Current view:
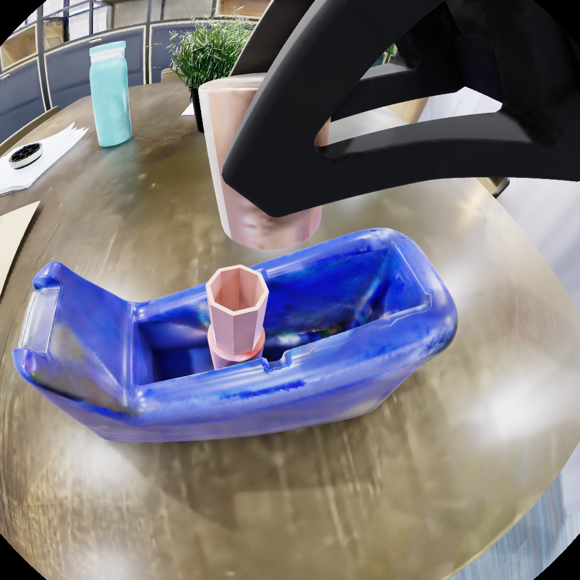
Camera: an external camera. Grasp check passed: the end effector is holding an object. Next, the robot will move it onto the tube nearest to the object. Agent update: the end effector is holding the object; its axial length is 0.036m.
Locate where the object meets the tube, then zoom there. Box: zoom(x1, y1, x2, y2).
zoom(130, 140, 360, 370)
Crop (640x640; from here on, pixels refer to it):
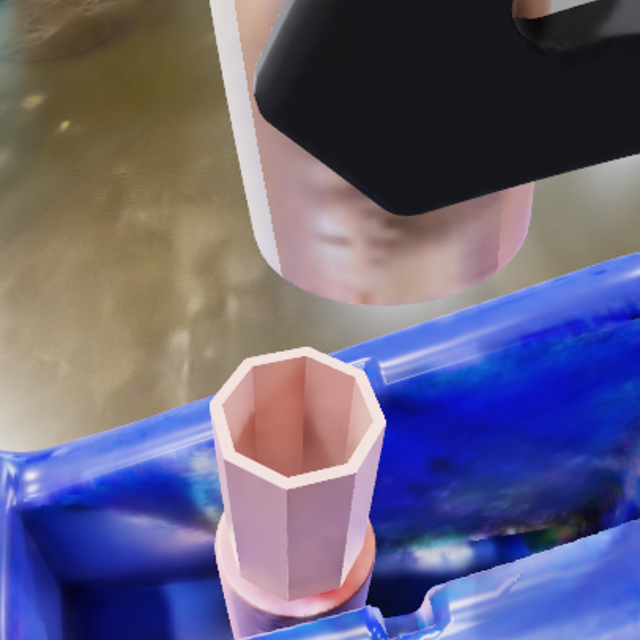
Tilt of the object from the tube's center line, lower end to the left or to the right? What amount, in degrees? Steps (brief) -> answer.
Lower end at (391, 215)
10 mm back along its center line: (387, 124)
If it were straight, that would be at (406, 125)
The difference has a component of 19.5 px to the left
At about 11.61 px/mm, that's 19.5 / 11.61 = 1.7 mm
Its tail end leans asin(1.7 / 10) = 10° that way, so its lower end points to the right
Answer: 10° right
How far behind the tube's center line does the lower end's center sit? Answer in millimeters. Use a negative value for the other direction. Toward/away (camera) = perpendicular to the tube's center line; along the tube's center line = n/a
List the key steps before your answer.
Lower end at (391, 215), tube at (297, 413)
Gap along the axis ≈ 26.1 mm
Pushed straight on, it lands at (364, 388)
Its miss has a component of 30.3 px away from the viewer
Scale that way ≈ 6.64 px/mm
Offset = 30.3 / 6.64 = 4.6 mm
Answer: 4.6
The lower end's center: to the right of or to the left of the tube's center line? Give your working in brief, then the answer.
Lower end at (391, 215), tube at (297, 413)
Gap along the axis ≈ 26.1 mm
Pushed straight on, it lands at (364, 388)
Its miss has a component of 65.0 px to the right
Scale that way ≈ 8.42 px/mm
Offset = 65.0 / 8.42 = 7.7 mm
Answer: Right
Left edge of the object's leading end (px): (257, 220)
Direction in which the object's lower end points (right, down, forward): [-0.01, 0.60, 0.80]
